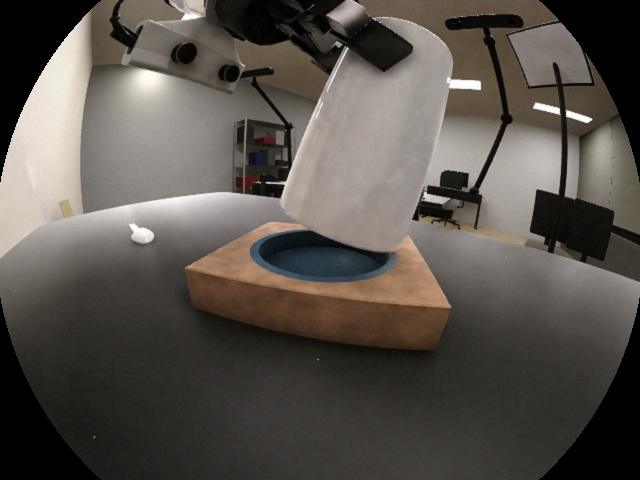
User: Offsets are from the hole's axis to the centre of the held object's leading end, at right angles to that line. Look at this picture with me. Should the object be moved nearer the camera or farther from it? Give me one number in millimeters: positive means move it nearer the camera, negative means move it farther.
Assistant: +4 mm

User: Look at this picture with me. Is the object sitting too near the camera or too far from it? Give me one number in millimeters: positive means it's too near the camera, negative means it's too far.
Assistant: -4 mm

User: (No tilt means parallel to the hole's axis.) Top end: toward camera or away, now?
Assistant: toward

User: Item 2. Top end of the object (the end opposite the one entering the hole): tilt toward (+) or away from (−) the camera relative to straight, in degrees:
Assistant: 3°

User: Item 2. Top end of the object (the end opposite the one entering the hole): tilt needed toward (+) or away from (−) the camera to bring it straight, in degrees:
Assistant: -3°

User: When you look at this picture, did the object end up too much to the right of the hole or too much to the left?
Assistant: right

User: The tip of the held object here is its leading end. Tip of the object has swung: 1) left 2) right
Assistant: 1

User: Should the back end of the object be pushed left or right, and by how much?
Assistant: Left, 16°
